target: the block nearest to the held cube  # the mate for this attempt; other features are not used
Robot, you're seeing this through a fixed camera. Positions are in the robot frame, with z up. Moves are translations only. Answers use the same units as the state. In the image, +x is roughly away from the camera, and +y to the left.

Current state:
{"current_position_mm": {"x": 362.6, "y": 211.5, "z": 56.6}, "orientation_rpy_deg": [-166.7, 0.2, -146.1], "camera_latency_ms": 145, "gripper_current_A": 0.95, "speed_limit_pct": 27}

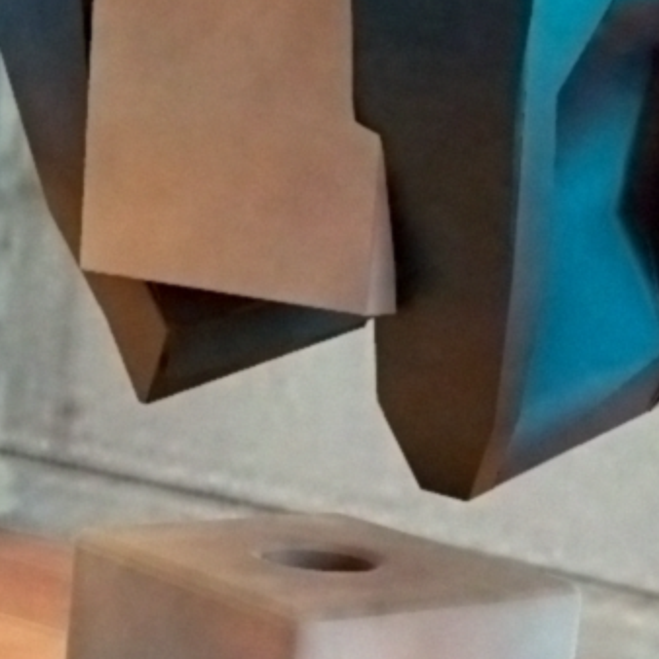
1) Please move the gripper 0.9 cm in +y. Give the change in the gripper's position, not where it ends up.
{"x": 0.0, "y": 9.0, "z": 0.0}

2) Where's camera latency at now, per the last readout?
145 ms
